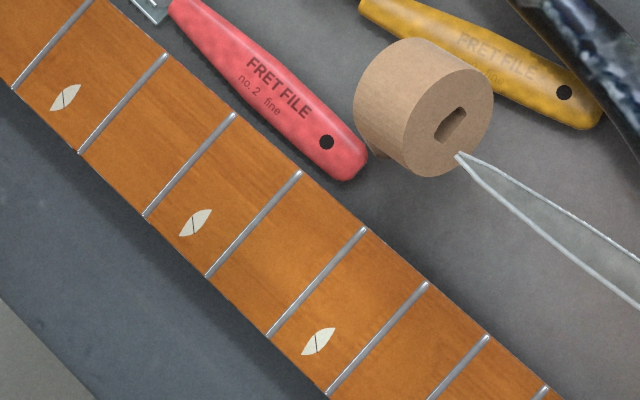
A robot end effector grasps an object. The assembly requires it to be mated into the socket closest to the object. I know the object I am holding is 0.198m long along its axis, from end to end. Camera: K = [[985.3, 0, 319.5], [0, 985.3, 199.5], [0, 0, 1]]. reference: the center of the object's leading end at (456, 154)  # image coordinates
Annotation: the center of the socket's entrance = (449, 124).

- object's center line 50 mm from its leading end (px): (598, 255)
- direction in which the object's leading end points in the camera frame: [-0.61, -0.52, 0.59]
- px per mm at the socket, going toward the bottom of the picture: 3.6
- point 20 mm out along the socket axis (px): (498, 156)
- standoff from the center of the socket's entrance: 0.87 cm
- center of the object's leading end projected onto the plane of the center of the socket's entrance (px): (436, 140)
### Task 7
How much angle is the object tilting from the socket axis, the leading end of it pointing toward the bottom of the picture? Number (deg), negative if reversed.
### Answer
-1
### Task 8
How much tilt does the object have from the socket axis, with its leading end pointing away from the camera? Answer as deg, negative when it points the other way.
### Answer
-5
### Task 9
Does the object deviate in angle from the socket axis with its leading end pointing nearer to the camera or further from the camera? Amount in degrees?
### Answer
nearer, 5°
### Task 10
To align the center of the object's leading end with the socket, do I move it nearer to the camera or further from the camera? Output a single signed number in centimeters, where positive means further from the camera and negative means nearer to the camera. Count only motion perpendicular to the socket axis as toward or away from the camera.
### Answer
0.05
